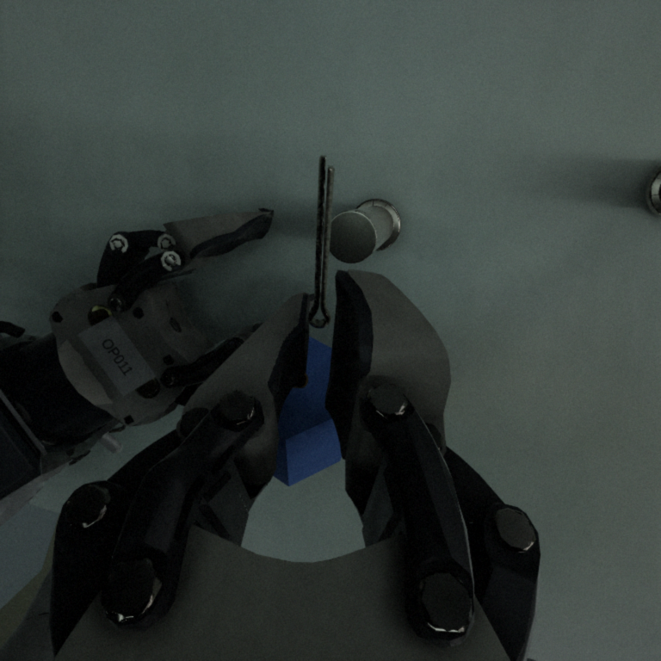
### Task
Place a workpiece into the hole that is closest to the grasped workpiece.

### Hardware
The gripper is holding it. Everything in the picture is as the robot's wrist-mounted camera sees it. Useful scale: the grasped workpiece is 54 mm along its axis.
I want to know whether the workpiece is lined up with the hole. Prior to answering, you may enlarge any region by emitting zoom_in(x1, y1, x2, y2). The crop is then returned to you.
zoom_in(230, 250, 410, 430)
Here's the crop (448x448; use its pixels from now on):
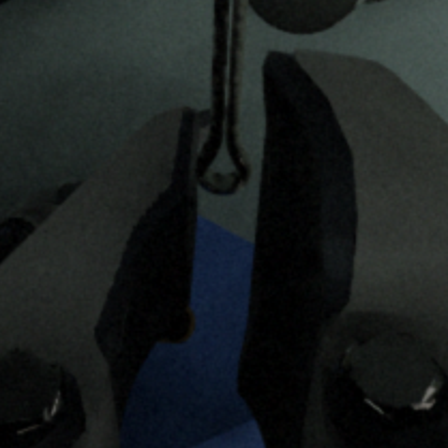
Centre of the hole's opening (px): (156, 321)
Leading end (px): (221, 192)
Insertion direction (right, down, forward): [-0.06, 0.65, 0.76]
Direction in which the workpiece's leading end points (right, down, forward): [-0.06, 0.79, 0.60]
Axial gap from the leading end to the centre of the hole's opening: 32 mm
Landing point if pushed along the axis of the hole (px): (215, 322)
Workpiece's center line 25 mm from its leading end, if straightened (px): (228, 51)
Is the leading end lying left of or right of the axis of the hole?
Right
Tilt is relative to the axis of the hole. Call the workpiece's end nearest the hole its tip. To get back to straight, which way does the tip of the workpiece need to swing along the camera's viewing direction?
Away from the camera
